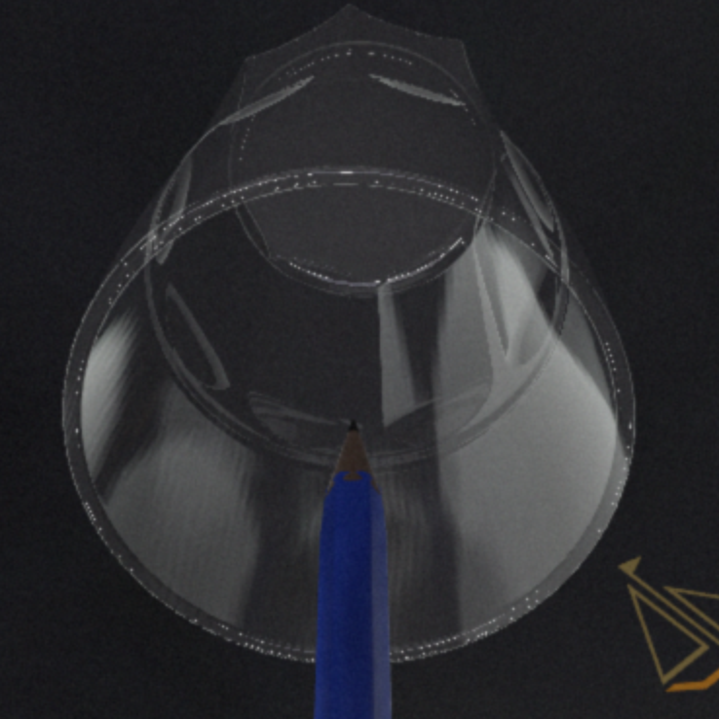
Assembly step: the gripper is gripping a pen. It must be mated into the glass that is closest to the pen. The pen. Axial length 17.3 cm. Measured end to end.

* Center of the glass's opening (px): (348, 442)
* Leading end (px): (353, 420)
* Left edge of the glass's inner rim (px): (78, 429)
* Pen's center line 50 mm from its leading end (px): (352, 699)
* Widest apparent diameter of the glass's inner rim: 539 px
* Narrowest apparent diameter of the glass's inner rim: 466 px
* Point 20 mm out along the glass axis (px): (344, 522)
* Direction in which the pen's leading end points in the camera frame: [0.00, -0.60, 0.80]
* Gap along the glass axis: 4.2 mm
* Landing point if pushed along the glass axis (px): (354, 405)

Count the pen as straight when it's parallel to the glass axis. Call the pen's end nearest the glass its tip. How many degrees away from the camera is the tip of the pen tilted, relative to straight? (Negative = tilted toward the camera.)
-6°

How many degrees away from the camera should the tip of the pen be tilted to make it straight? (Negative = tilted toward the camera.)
6°

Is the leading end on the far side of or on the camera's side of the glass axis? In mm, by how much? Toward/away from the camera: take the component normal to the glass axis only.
Camera's side, 5.7 mm

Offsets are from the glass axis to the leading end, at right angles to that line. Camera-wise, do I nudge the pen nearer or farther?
farther
